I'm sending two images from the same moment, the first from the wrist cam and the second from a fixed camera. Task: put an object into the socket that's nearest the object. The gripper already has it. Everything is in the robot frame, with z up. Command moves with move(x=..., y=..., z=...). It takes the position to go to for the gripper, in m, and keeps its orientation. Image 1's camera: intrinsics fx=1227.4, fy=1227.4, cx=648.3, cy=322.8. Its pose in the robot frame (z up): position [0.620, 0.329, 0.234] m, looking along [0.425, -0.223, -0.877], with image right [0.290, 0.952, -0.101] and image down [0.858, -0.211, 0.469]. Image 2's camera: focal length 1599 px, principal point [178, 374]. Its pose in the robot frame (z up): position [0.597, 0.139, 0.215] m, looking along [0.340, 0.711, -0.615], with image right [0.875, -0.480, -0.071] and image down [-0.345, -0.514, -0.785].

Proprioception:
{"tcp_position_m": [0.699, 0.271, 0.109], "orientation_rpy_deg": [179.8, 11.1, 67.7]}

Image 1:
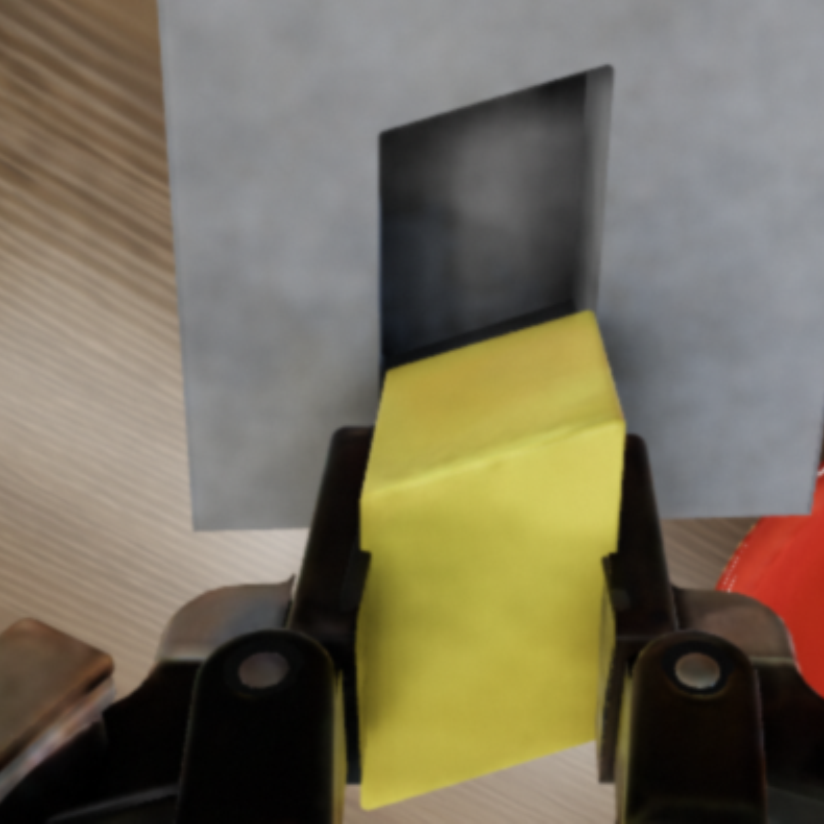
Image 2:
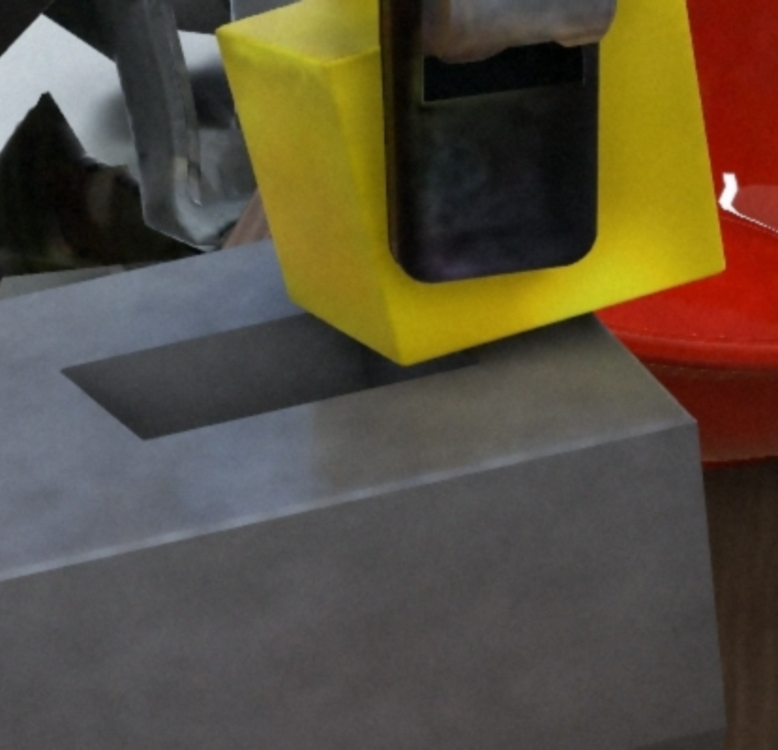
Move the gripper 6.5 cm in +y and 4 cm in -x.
move(x=0.659, y=0.336, z=0.109)
